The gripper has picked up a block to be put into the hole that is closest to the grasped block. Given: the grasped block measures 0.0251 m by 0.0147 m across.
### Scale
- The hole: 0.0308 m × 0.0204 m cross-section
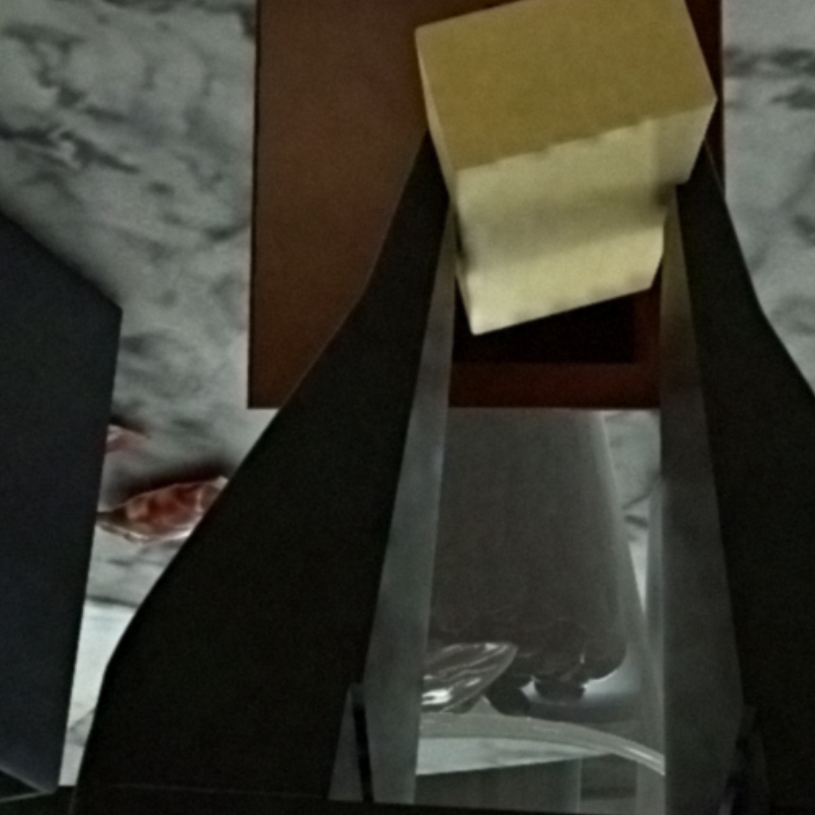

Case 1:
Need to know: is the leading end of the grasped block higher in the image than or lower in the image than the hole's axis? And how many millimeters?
3.3 mm higher

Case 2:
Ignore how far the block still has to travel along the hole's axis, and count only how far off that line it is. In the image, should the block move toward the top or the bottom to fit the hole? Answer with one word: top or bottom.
bottom

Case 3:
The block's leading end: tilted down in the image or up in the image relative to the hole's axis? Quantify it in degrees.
9 degrees down

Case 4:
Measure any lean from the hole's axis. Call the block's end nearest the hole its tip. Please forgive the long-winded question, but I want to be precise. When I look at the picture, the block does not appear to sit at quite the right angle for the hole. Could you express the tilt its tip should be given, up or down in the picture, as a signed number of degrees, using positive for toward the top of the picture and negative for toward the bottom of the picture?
+9°

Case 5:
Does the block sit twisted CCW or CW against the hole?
It sits twisted 15° CCW.

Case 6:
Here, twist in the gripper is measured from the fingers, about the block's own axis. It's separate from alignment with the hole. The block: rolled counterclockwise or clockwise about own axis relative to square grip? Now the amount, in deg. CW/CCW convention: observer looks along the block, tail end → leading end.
18 degrees counterclockwise

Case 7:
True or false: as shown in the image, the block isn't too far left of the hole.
True

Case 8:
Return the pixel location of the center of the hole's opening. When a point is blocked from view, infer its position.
[536, 288]

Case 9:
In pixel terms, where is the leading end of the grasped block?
[547, 261]

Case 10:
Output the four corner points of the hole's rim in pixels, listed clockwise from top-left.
[426, 216], [647, 216], [649, 363], [425, 362]

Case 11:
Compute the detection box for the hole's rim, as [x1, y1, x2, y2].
[425, 216, 649, 363]

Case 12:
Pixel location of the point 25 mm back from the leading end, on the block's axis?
[552, 210]

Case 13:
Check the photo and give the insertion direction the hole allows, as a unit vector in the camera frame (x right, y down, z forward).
[0.04, 0.15, 0.99]

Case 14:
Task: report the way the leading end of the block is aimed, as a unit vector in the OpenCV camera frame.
[0.03, 0.30, 0.95]

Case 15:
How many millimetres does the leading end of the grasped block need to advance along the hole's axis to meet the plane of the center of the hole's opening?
Unclear when looking along the axis: probably 0 to 11 mm. A look from the side would help.

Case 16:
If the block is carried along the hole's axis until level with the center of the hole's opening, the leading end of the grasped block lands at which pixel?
[547, 265]

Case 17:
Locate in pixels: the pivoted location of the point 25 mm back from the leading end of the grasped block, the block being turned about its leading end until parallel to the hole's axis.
[551, 242]
